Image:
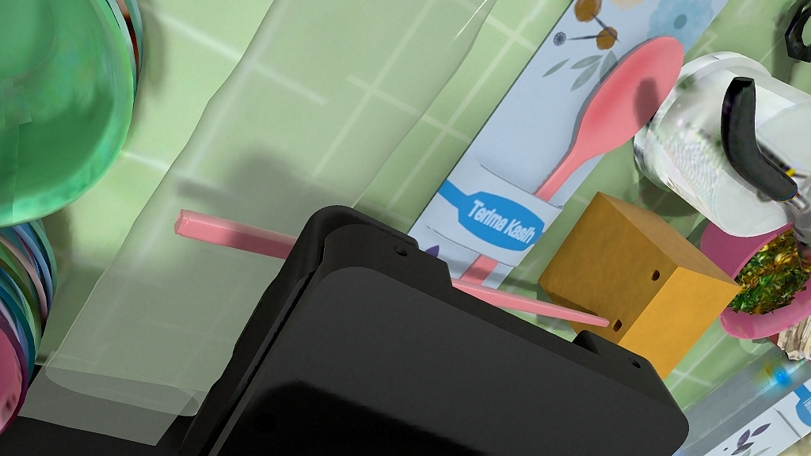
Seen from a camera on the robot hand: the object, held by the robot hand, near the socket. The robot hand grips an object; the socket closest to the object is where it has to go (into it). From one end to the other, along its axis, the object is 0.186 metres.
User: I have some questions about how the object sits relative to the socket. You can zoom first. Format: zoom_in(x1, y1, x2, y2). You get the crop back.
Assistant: zoom_in(540, 280, 640, 380)
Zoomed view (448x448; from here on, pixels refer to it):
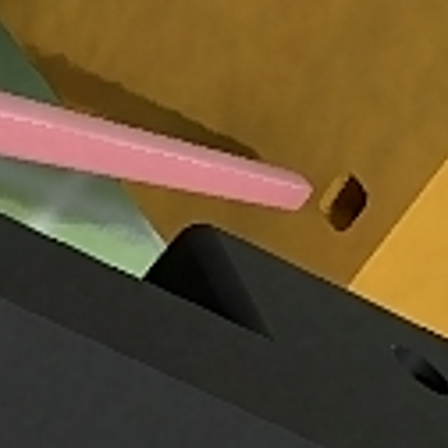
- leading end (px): [295, 191]
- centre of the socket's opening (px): [343, 201]
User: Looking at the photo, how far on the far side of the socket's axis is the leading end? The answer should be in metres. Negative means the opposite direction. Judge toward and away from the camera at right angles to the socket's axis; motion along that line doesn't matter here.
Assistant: 0.0035
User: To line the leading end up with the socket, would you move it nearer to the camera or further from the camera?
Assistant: nearer
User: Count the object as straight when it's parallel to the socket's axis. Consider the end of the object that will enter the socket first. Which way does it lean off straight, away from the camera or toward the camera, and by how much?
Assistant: Away from the camera, 8°
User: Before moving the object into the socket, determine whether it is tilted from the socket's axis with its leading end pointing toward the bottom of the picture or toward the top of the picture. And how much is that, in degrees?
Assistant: 0°
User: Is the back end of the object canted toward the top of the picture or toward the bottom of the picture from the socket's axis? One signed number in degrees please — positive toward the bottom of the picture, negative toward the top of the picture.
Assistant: 0
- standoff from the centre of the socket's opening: 0.0029 m
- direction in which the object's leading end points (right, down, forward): [0.79, 0.23, 0.57]
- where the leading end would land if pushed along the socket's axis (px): [316, 196]
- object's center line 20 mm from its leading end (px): [165, 160]
